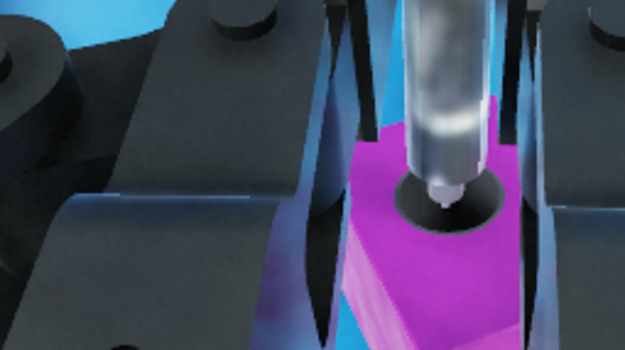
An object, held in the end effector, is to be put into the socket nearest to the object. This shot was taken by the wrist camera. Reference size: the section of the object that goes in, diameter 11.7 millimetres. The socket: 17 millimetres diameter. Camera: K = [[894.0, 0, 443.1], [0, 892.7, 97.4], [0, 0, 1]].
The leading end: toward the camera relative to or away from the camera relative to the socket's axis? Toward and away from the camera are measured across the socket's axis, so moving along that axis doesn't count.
toward
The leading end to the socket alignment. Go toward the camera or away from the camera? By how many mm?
7.8 mm away
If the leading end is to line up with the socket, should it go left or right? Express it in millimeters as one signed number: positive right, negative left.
0.6
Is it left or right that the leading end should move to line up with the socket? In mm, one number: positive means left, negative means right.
-0.6
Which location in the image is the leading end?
[445, 206]
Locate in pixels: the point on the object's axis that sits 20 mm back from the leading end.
[446, 107]
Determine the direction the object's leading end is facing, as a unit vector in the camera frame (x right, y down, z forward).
[0.00, 0.78, 0.63]
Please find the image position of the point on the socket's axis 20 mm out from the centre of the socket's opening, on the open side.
[448, 99]
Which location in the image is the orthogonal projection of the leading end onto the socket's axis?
[449, 172]
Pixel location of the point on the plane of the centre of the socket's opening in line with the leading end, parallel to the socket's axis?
[446, 229]
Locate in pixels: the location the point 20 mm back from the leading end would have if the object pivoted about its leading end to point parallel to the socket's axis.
[444, 105]
